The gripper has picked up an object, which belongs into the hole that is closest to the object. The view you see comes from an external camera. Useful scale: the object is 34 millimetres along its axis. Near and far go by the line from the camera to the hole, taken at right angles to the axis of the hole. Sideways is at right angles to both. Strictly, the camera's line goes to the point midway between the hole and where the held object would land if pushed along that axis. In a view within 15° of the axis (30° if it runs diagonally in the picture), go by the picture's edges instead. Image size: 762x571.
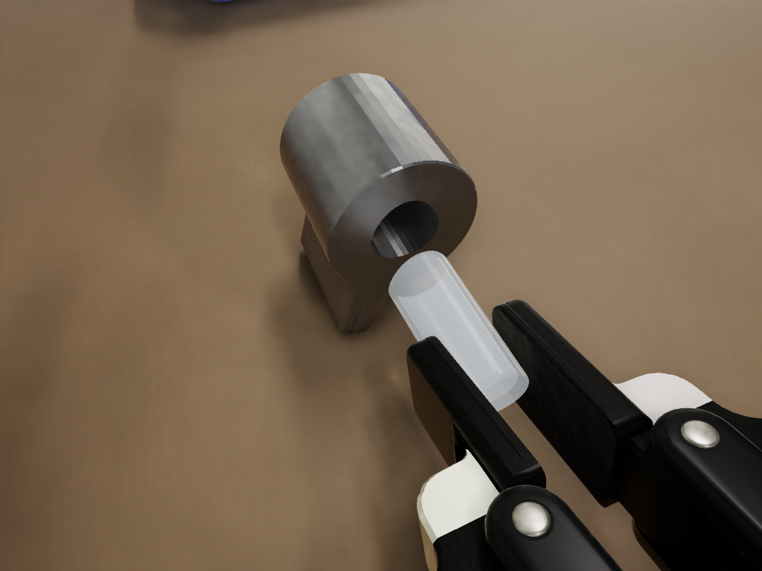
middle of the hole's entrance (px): (405, 231)
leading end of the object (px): (419, 276)
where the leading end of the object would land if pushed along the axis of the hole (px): (397, 240)
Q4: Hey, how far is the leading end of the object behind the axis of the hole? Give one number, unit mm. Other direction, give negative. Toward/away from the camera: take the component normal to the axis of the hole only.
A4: 1.3
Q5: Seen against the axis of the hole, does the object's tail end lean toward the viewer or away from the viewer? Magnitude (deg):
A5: 0°
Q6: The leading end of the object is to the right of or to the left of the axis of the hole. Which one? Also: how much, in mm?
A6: left, 2.8 mm
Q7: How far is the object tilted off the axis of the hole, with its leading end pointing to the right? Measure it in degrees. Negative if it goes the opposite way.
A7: -1
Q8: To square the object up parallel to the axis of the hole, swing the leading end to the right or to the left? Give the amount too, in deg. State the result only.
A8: right, 1°
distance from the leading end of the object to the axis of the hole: 3.1 mm
